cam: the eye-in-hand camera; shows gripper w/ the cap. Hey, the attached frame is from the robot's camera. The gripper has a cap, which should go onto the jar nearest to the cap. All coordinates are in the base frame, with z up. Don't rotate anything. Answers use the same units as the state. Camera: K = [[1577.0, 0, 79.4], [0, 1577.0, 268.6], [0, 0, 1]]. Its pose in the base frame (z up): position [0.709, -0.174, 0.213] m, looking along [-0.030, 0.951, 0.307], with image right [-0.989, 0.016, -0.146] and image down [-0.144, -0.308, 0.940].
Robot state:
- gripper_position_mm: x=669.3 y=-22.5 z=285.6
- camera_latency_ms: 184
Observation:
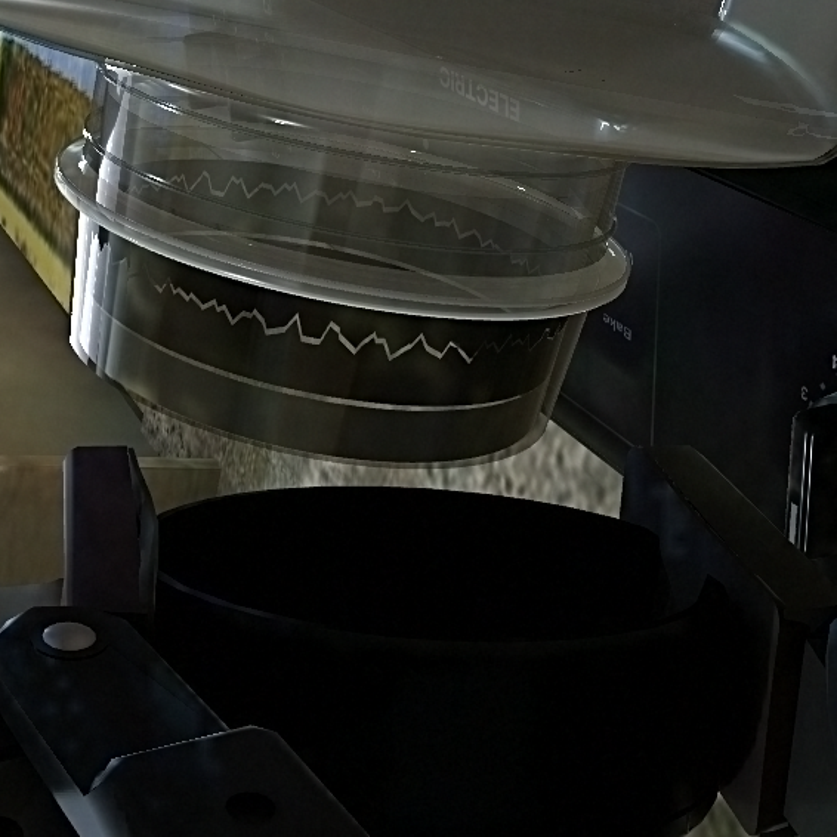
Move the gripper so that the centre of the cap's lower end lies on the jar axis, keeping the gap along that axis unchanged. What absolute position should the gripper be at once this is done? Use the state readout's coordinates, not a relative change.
x=680.2 y=-6.9 z=285.6

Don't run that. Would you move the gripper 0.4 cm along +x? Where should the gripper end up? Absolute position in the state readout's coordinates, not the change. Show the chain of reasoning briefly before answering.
Now at x=669.3 y=-22.5 z=285.6
Move by x=4.0 y=0.0 z=0.0
x: 669.3 + 4.0 = 673.3
y: -22.5 + 0.0 = -22.5
z: 285.6 + 0.0 = 285.6
Answer: x=673.3 y=-22.5 z=285.6
